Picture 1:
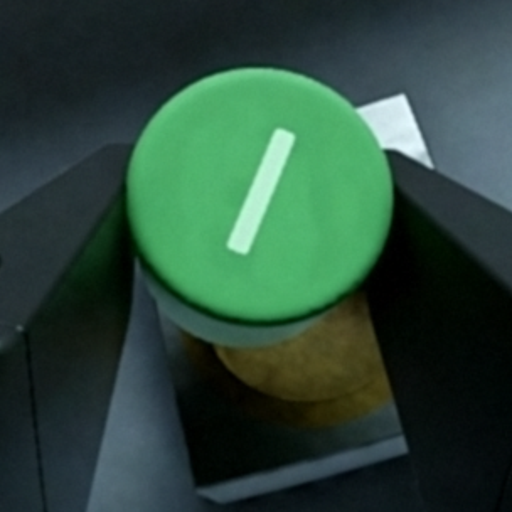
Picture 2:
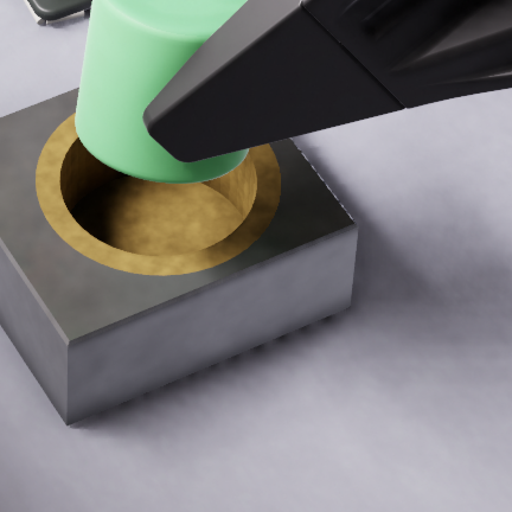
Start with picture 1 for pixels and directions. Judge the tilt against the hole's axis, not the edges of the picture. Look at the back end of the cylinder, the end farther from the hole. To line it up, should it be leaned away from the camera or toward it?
Away

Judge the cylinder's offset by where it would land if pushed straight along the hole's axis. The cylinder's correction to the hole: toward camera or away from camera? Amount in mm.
Toward camera, 4 mm.

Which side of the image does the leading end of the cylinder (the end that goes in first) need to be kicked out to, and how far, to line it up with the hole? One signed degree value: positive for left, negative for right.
-9°

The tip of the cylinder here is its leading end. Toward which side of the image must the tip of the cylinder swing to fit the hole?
Right

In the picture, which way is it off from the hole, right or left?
left

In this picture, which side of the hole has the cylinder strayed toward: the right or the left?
It has strayed toward the left.
